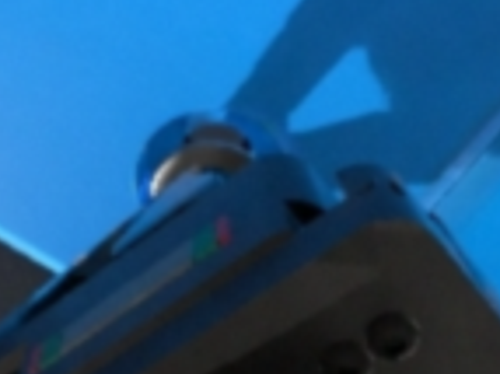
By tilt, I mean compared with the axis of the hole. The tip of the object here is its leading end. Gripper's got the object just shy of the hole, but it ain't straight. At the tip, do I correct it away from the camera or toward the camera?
Away
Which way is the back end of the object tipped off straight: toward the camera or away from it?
The back end is tipped away from the camera.
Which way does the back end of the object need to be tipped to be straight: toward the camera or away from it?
The back end needs to be tipped toward the camera.
